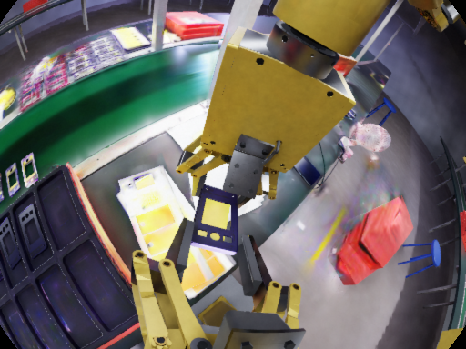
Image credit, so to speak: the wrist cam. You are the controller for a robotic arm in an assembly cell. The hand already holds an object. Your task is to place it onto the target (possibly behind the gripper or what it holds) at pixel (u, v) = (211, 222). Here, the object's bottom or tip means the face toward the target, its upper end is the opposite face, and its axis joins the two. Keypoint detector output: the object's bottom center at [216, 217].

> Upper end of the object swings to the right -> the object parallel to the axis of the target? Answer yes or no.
No
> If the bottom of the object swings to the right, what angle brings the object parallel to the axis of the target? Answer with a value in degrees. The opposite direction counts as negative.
6
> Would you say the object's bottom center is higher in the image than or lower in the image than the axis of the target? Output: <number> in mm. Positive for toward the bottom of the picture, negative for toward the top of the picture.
2.5
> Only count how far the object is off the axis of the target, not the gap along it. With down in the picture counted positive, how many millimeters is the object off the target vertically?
2.5 mm
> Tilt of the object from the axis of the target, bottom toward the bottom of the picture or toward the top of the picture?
Down
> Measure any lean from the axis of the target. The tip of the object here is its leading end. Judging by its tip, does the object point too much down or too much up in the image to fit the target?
down
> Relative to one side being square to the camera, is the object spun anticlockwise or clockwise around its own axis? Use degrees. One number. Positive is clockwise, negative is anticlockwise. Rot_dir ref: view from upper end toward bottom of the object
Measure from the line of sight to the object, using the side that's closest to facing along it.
-11
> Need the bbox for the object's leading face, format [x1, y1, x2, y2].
[187, 186, 236, 256]
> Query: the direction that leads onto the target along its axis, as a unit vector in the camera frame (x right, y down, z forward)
[-0.27, 0.45, 0.85]
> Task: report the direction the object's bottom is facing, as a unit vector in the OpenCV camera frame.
[-0.34, 0.80, 0.50]
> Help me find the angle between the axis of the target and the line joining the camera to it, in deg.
16°
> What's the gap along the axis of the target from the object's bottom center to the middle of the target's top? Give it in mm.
Can't tell exactly at this size: roughly 22 to 51 mm. A closer look would settle it.
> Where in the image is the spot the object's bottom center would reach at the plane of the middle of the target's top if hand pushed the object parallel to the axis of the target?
[210, 224]
